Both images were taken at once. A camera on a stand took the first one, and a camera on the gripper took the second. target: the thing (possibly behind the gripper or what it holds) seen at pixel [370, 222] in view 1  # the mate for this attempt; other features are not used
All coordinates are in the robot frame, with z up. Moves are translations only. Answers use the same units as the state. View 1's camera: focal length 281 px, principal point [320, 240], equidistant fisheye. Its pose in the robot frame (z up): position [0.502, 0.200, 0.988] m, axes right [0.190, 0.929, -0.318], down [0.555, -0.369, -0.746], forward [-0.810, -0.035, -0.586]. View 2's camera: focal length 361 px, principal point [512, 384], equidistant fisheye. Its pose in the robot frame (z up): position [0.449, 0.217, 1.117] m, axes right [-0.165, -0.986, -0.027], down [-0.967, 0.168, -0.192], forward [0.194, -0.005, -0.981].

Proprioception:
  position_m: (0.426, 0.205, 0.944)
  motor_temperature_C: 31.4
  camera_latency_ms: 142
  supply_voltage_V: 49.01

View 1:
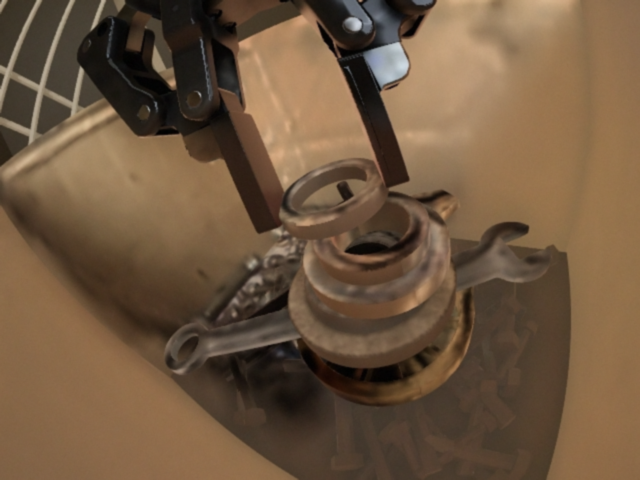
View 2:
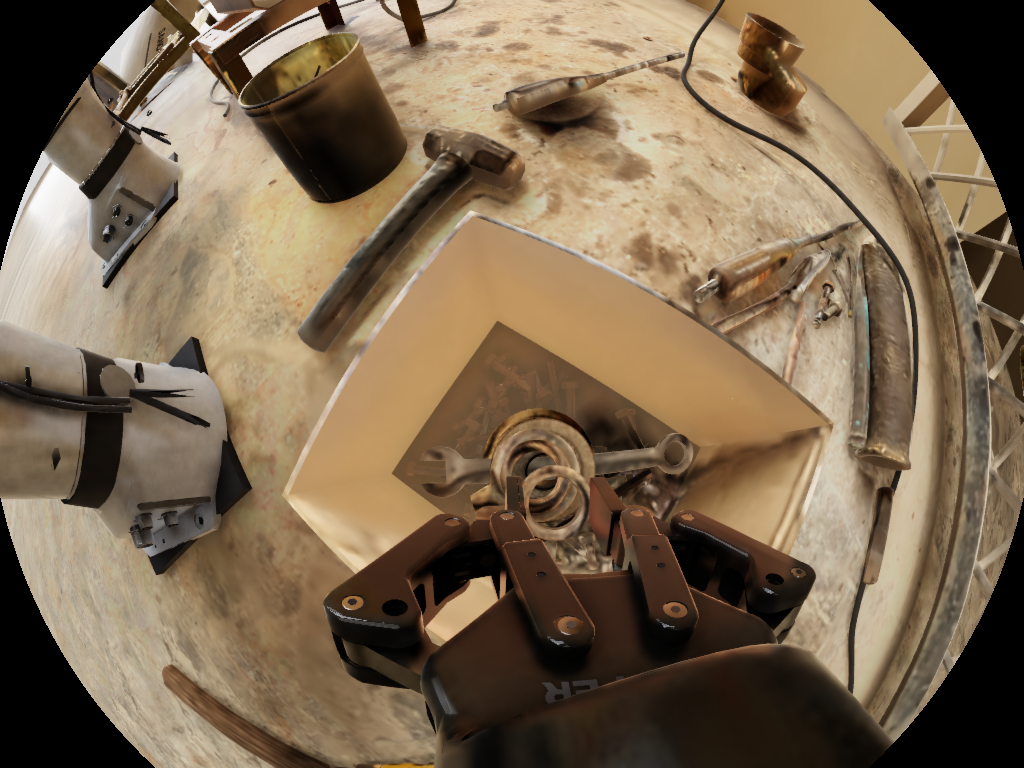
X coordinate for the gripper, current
0.426 m

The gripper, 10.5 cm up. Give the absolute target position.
(0.426, 0.205, 1.049)

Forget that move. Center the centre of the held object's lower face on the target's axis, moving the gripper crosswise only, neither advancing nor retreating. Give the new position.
(0.440, 0.212, 0.944)
